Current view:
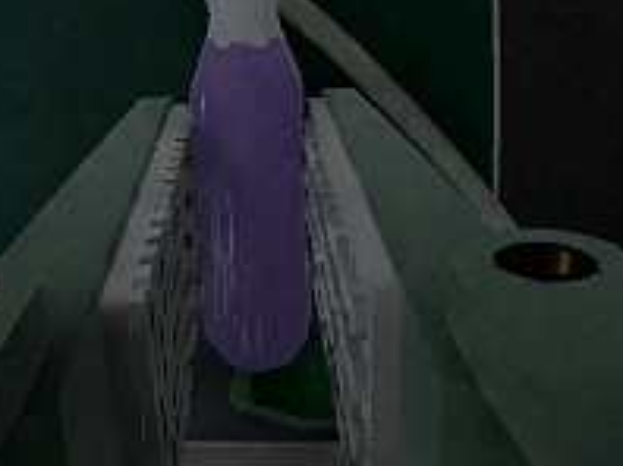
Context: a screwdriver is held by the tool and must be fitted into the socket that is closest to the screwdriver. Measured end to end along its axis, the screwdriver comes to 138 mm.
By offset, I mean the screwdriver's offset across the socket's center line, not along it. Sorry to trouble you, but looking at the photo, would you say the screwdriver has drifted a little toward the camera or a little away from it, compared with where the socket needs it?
away

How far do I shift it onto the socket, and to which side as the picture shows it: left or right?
8 mm to the right

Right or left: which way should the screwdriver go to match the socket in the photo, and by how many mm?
Right, 8 mm

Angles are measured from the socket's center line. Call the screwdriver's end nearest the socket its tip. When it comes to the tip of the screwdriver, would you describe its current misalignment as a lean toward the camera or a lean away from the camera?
Away

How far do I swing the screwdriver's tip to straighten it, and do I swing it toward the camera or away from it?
6°, toward the camera

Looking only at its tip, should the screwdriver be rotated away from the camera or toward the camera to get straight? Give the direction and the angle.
Toward the camera, 6°
